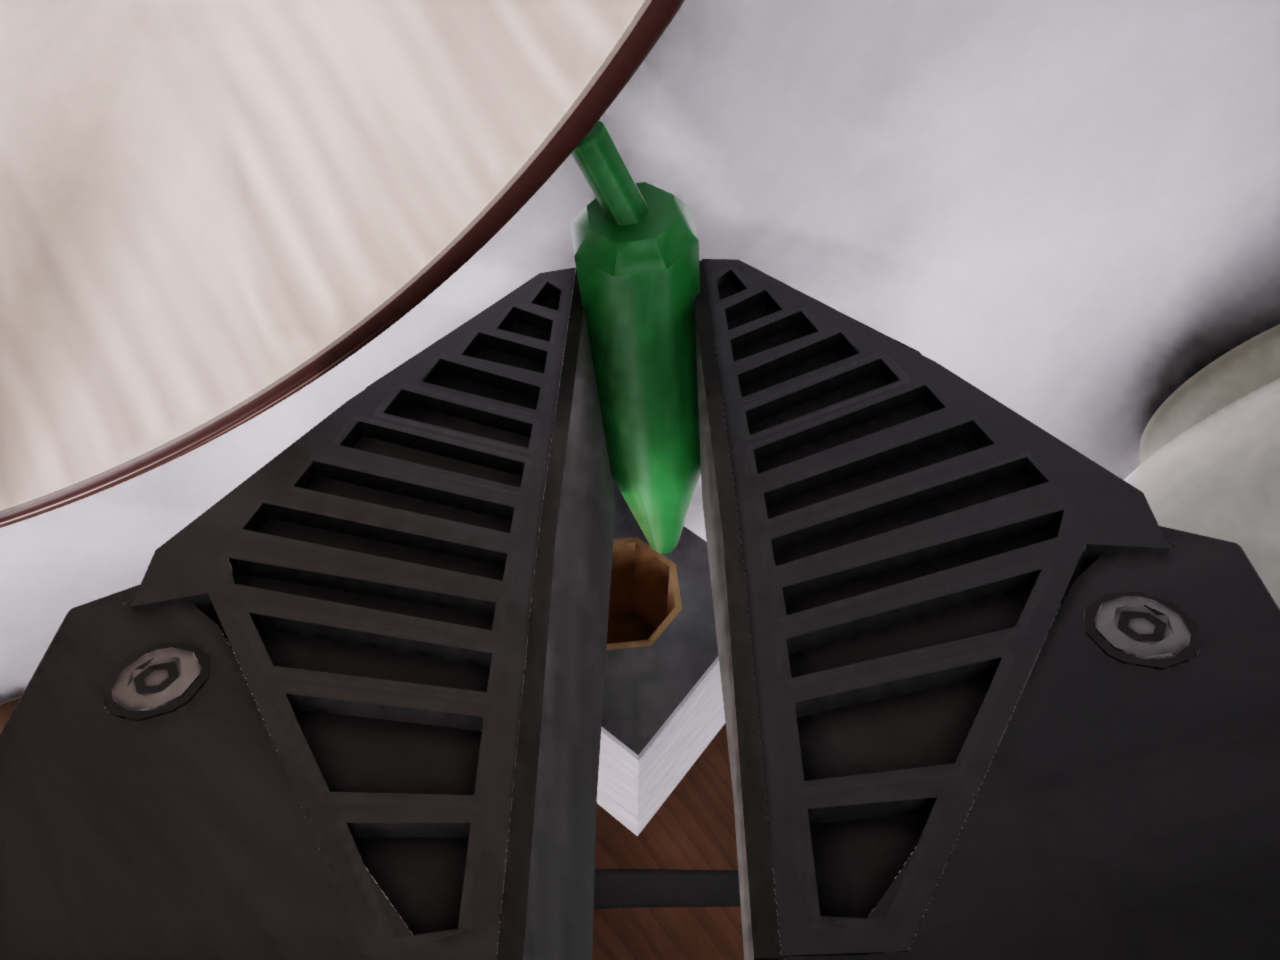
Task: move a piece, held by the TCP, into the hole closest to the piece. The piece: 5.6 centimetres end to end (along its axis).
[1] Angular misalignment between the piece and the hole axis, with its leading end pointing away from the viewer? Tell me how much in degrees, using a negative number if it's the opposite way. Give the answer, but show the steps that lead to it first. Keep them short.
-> Leading end at [664, 544]
50 mm back along its center line: [629, 191]
If it were straight, that would be at [680, 238]
The difference has a component of 50.2 px away from the viewer
At about 9.57 px/mm, that's 50.2 / 9.57 = 5.2 mm
Its back end leans asin(5.2 / 50) = 6° that way, so its leading end points toward the viewer
Answer: -6
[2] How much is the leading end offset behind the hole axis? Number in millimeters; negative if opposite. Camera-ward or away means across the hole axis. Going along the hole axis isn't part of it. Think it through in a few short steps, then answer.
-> Leading end at [664, 544], hole at [619, 592]
Gap along the axis ≈ 3.9 mm
Pushed straight in, it lands at [663, 559]
Its miss has a component of 33.3 px away from the viewer
Scale that way ≈ 7.71 px/mm
Offset = 33.3 / 7.71 = 4.3 mm
Answer: 4.3
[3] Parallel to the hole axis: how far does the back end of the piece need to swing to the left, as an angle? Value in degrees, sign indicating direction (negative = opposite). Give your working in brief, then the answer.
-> Leading end at [664, 544]
50 mm back along its center line: [629, 191]
If it were straight, that would be at [680, 238]
The difference has a component of 51.5 px to the left
At about 13.07 px/mm, that's 51.5 / 13.07 = 3.9 mm
Its back end leans asin(3.9 / 50) = 4° that way, so its leading end points to the right
Answer: -4
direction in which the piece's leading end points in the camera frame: [0.07, 0.60, 0.80]
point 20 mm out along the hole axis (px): [617, 508]
